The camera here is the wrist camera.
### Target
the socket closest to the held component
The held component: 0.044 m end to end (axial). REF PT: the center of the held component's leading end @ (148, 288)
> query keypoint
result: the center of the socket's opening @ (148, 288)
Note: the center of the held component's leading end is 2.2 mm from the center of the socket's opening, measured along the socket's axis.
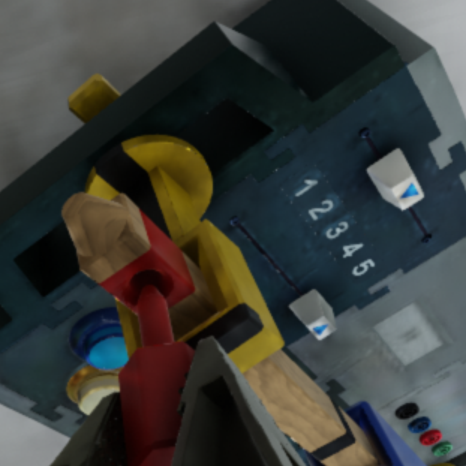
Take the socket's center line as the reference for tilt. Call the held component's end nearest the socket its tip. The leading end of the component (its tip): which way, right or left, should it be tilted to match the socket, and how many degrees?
Left, 5°

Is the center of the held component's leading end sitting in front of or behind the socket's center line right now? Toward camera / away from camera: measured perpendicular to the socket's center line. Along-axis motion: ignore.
in front

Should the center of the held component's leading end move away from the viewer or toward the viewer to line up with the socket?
away
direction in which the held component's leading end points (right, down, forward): [-0.14, -0.65, 0.74]
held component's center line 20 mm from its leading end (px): (160, 358)
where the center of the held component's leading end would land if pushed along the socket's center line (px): (147, 282)
